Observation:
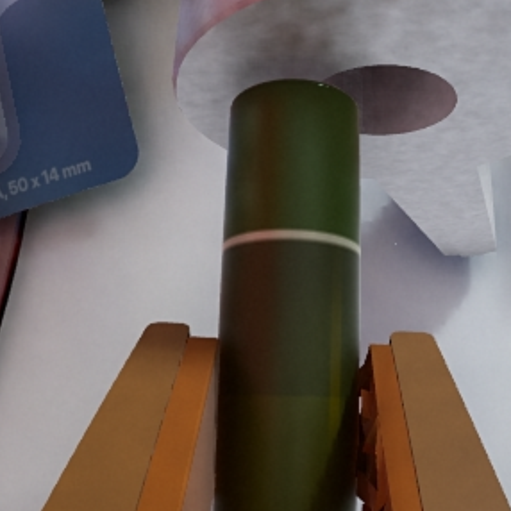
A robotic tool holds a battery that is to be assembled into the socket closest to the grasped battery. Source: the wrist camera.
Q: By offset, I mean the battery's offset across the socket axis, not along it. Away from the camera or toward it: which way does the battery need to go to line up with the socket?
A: away

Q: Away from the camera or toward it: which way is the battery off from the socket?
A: toward

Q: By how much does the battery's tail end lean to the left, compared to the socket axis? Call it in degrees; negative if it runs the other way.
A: 1

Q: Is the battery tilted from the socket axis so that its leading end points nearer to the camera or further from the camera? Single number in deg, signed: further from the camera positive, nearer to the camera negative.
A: -1

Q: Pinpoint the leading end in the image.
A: [295, 95]

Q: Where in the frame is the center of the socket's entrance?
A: [382, 103]

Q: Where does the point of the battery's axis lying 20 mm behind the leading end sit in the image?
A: [290, 270]

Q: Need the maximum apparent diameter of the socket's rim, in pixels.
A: 150 px

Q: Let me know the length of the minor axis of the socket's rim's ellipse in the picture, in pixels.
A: 70 px

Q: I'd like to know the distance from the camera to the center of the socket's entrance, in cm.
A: 8.0 cm

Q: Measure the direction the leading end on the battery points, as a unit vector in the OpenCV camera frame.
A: [0.02, -0.98, 0.18]

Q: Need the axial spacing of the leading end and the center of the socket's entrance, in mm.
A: 0.8 mm

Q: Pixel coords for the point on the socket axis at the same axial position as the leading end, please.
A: [382, 109]

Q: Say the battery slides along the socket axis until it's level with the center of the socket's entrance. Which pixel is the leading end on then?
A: [295, 89]
